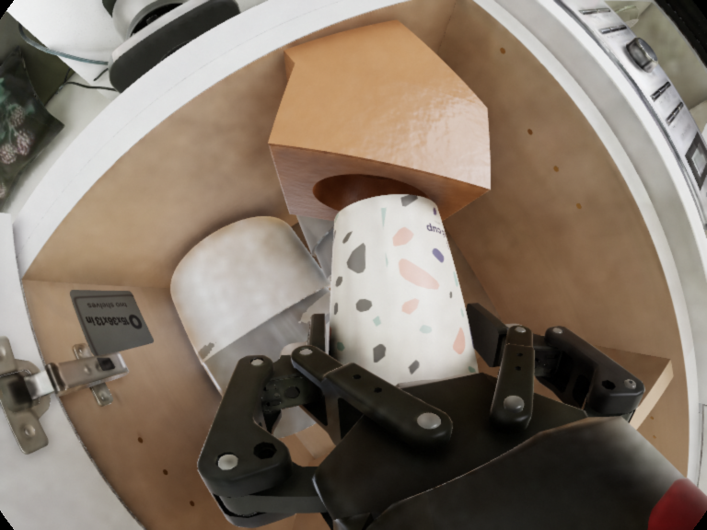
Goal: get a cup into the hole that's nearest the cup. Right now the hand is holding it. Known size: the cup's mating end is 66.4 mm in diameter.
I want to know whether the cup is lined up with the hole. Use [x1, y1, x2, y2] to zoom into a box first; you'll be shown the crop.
[230, 140, 570, 480]
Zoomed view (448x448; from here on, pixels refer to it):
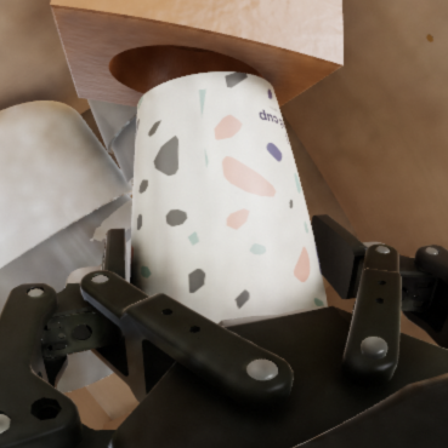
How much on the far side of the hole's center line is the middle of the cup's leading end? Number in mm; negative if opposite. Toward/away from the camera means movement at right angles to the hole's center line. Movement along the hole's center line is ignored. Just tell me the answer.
-0.4
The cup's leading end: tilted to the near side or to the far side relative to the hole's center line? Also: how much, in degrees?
5° to the far side
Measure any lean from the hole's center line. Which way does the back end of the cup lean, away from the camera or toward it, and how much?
Toward the camera, 5 degrees.
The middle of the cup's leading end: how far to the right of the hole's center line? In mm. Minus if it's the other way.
9.6
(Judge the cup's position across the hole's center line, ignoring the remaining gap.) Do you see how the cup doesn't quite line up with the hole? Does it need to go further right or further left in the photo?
It needs to go further left.
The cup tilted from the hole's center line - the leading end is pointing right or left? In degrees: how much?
13° left
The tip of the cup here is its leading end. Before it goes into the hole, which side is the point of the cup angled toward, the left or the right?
It's angled toward the left.
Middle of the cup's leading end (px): [205, 101]
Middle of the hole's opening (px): [186, 80]
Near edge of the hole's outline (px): [188, 46]
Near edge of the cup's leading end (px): [210, 70]
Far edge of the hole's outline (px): [185, 103]
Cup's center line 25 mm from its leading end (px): [212, 157]
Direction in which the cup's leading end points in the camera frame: [-0.08, -0.97, 0.23]
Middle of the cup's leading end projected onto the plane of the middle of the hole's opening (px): [208, 82]
